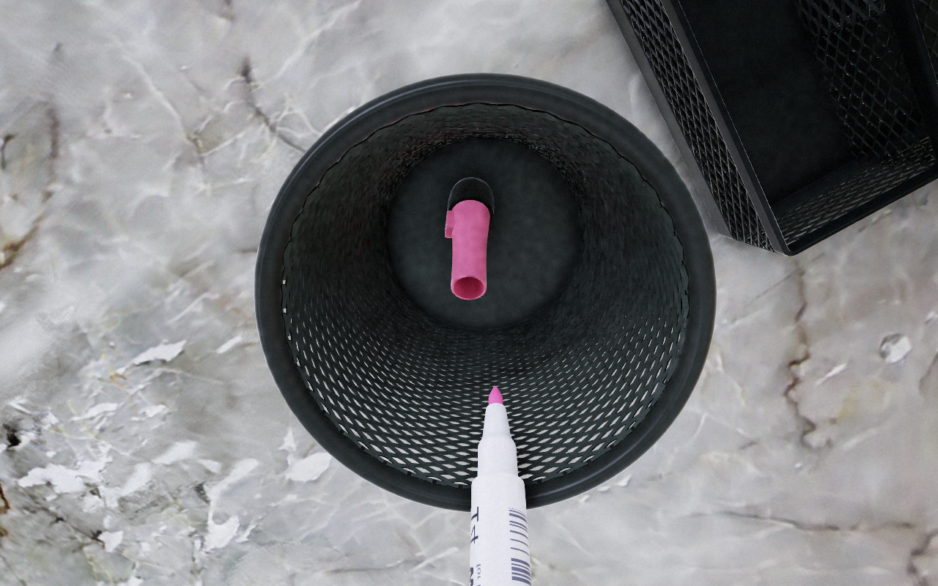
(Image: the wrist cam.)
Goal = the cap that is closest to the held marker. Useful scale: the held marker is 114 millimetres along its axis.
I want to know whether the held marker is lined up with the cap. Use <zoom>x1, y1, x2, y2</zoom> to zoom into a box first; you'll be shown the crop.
<zoom>390, 190, 760, 560</zoom>
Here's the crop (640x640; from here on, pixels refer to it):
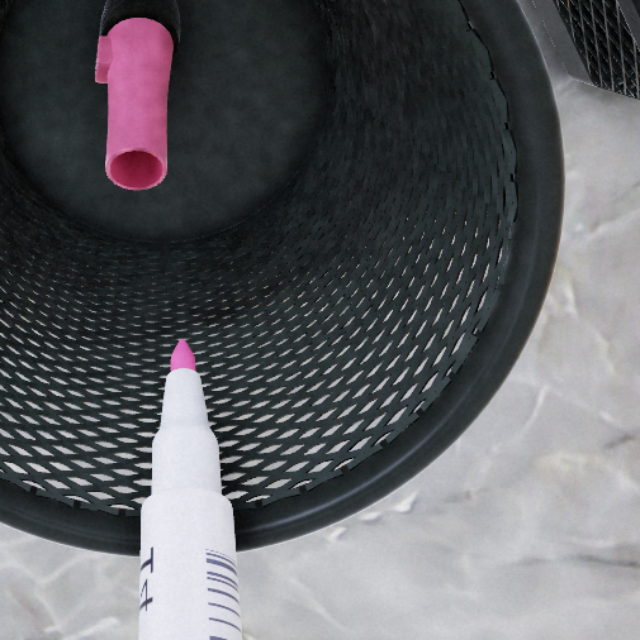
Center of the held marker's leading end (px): (182, 340)
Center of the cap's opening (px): (136, 169)
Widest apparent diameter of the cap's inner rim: 53 px
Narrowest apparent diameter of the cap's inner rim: 37 px
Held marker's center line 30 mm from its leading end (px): (188, 559)
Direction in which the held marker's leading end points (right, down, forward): [0.02, -0.66, 0.75]
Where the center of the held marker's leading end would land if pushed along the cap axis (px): (177, 169)
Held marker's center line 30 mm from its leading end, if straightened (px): (189, 567)
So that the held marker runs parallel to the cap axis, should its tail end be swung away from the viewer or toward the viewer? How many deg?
Away, 5°
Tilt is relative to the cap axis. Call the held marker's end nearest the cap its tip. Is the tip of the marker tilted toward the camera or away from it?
away
